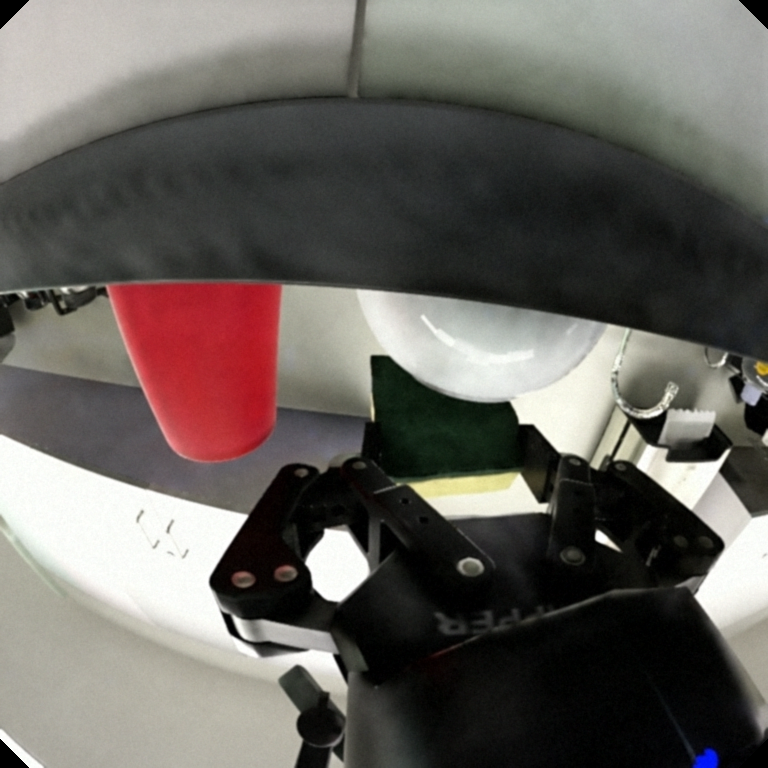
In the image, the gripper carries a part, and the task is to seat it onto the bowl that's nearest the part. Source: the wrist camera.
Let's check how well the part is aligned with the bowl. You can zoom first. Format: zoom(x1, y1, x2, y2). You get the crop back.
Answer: zoom(290, 280, 620, 610)
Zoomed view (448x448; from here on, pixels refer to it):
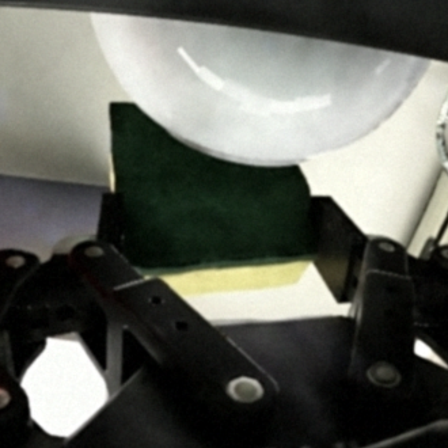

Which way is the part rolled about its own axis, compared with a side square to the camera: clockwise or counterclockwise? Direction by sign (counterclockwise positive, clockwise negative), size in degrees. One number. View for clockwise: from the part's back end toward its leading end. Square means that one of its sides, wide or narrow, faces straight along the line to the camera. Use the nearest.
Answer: -21

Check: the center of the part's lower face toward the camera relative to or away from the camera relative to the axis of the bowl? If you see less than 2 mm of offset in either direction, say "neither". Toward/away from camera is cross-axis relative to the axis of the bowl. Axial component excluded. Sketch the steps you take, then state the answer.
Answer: Leading end at [211, 168], bowl at [242, 118]
Gap along the axis ≈ 18.7 mm
Pushed straight on, it lands at [220, 122]
Its miss has a component of 8.4 px toward the camera
Scale that way ≈ 1.21 px/mm
Offset = 8.4 / 1.21 = 6.9 mm
Answer: toward

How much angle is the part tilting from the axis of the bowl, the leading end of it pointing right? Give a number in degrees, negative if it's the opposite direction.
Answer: 3

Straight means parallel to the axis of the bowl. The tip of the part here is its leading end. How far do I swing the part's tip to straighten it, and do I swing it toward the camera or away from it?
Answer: 16°, away from the camera

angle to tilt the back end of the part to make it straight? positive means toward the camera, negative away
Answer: +16°

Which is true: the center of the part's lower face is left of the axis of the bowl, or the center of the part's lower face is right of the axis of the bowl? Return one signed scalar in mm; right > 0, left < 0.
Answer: -7.5

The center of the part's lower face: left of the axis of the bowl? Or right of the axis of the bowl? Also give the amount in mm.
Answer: left, 7.5 mm

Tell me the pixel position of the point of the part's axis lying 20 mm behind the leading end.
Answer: [202, 201]

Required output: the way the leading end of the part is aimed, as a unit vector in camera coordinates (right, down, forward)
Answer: [0.04, -0.70, -0.71]

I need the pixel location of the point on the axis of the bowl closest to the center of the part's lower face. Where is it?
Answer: [233, 163]

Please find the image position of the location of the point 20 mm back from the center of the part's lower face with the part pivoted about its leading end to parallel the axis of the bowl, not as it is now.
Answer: [202, 212]
